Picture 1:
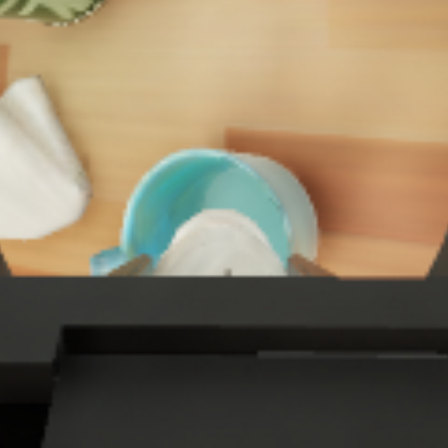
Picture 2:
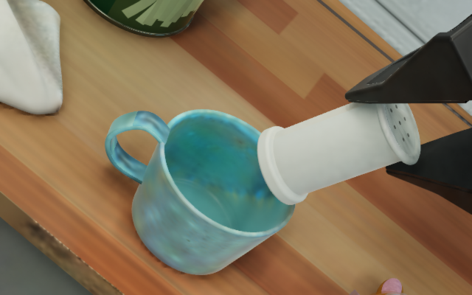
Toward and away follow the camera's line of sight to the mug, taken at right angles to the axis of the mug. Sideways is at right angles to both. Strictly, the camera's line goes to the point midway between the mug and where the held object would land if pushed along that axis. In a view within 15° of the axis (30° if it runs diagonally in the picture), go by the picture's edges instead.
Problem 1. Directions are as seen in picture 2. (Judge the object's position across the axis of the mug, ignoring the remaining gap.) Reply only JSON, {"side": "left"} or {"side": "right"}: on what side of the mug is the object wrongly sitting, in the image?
{"side": "right"}
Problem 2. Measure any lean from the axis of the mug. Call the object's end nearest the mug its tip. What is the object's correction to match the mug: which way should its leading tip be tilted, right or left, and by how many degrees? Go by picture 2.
Right, 25 degrees
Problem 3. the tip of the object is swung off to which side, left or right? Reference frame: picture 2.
left
